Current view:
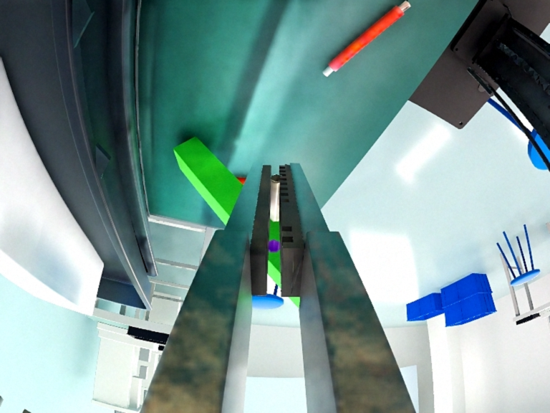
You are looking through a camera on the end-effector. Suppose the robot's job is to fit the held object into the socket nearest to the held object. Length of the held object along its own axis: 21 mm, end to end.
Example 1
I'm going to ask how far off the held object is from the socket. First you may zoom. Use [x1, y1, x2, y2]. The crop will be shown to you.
[220, 160, 330, 270]
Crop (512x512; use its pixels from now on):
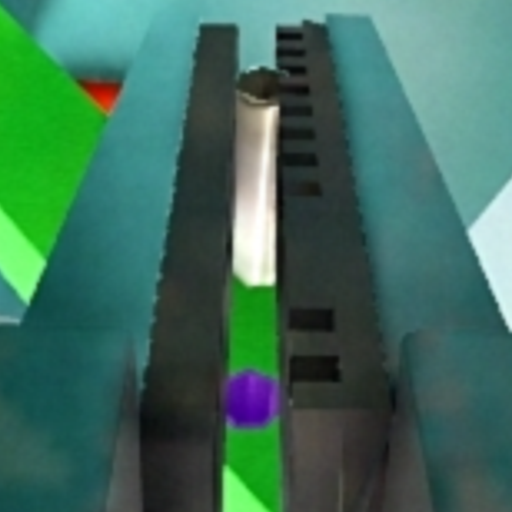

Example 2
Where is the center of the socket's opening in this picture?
(248, 399)

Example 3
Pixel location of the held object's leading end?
(258, 266)

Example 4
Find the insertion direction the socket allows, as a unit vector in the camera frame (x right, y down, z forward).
[-0.02, 0.57, 0.82]

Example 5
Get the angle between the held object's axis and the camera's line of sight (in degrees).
35.3°

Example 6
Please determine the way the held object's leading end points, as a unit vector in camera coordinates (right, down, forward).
[-0.01, 0.61, 0.79]

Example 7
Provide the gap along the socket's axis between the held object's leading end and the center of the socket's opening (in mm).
14.5 mm

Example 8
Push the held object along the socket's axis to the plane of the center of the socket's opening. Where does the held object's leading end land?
(255, 353)

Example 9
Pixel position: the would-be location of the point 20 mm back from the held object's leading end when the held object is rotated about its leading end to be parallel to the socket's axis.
(263, 106)

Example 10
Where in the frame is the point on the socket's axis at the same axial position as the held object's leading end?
(251, 317)

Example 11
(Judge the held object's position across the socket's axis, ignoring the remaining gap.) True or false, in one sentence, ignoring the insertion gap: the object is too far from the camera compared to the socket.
True, it is too far from the camera.

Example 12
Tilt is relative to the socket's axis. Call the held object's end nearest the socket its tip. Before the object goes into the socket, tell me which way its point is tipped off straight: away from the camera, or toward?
Toward

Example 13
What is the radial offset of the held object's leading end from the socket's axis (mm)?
4.7 mm
